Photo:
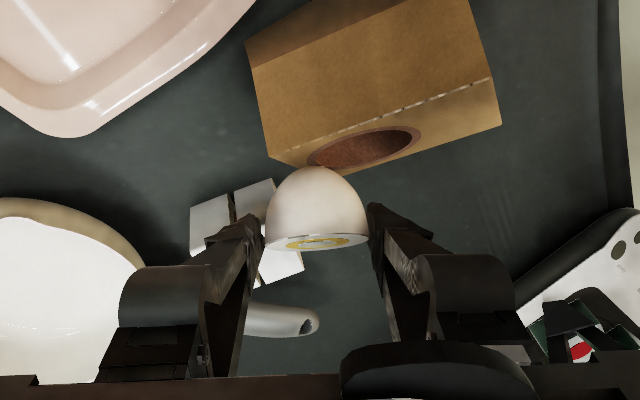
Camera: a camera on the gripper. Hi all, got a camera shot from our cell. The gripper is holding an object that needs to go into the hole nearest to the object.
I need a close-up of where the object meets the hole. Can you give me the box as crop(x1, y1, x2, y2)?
crop(160, 50, 490, 380)
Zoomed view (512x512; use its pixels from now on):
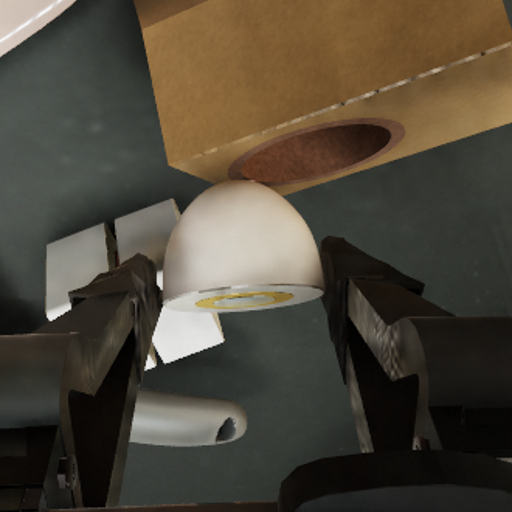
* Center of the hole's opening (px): (316, 155)
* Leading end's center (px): (234, 183)
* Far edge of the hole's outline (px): (316, 176)
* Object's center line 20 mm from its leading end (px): (241, 261)
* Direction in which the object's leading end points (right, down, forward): [-0.08, -0.97, 0.23]
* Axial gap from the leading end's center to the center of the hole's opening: 2.7 mm
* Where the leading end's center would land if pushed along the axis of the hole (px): (232, 172)

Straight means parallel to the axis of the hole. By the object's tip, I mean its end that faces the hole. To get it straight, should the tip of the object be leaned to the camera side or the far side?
Lean it 2° to the camera side.

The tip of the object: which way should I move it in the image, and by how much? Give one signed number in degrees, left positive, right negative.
7°
